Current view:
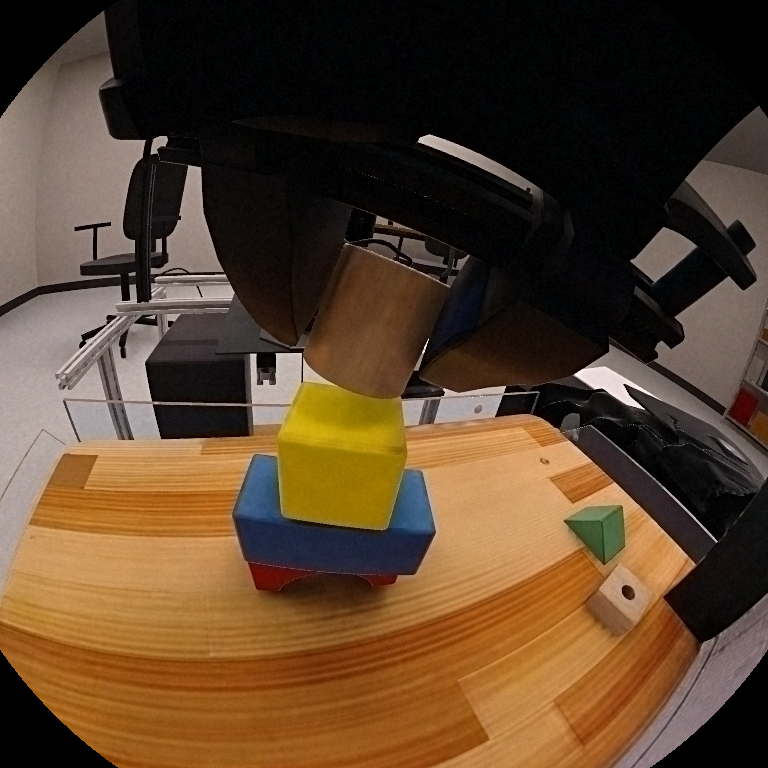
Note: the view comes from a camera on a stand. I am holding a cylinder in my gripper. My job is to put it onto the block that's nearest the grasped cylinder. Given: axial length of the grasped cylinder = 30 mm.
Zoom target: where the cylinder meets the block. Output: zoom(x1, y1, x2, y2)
zoom(210, 250, 490, 530)
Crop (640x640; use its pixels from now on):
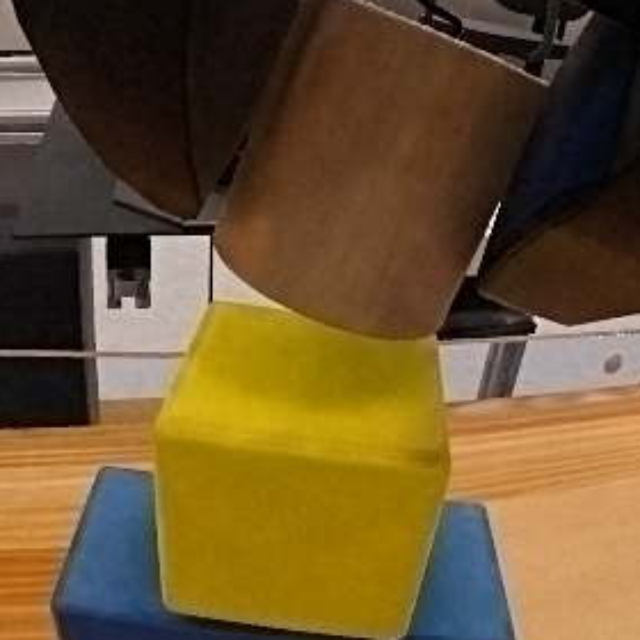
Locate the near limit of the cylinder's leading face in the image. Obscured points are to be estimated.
(325, 327)
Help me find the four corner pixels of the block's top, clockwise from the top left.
(209, 293), (438, 325), (455, 466), (148, 424)
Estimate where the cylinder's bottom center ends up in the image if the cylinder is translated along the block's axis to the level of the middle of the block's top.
(320, 337)
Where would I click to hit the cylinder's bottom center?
(328, 277)
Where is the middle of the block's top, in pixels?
(314, 368)
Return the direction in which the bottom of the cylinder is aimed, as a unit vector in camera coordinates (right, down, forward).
[-0.39, 0.86, 0.33]
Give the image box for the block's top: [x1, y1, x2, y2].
[148, 293, 455, 466]
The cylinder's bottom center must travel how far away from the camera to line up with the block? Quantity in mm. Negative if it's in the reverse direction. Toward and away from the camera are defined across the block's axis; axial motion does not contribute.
-7.0
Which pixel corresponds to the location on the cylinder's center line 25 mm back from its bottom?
(413, 74)
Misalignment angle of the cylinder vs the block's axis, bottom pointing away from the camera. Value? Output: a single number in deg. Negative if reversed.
-6
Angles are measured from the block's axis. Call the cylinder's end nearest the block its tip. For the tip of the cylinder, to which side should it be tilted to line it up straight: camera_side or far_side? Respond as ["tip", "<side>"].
["tip", "far_side"]
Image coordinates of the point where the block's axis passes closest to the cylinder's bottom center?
(322, 305)
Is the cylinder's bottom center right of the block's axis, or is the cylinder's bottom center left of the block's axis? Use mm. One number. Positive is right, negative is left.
0.3
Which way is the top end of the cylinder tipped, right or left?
It's tipped right.
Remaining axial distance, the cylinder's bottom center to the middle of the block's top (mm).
8.1 mm
